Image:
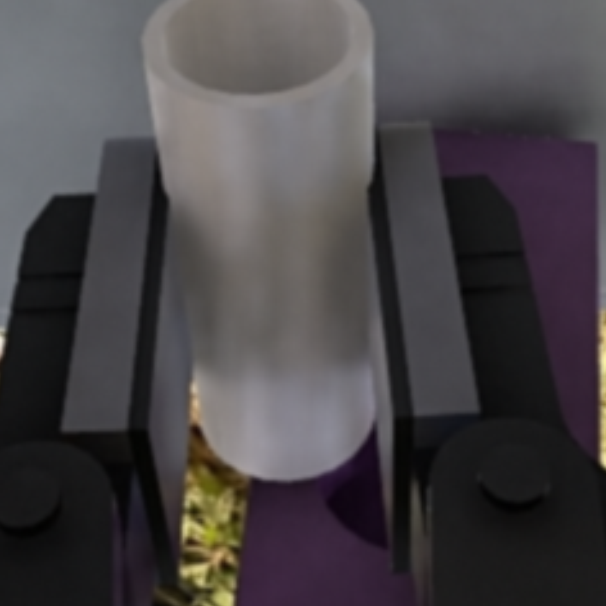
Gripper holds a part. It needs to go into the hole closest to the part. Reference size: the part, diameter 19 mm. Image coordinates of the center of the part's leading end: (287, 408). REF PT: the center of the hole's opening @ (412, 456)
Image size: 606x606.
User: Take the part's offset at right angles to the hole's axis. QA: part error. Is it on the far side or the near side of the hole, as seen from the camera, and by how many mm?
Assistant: Far side, 2.4 mm
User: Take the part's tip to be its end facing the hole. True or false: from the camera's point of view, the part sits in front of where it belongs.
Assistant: False
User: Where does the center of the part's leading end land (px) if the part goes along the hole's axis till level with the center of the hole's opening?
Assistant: (287, 428)
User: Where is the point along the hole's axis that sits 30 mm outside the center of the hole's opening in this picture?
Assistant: (434, 331)
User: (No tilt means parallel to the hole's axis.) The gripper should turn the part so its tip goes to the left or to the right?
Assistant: So the tip goes to the left.
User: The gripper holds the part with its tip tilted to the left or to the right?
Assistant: The tip is tilted to the right.
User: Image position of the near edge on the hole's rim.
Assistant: (408, 554)
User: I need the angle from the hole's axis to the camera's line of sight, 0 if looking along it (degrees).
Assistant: 22.9
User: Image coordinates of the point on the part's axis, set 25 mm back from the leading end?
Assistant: (274, 246)
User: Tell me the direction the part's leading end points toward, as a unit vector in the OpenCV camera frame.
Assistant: [0.03, 0.71, 0.71]
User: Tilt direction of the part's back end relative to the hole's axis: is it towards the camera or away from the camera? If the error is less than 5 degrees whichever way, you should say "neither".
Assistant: Away
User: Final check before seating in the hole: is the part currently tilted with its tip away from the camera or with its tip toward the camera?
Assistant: It is tilted with its tip 13.3° toward the camera.
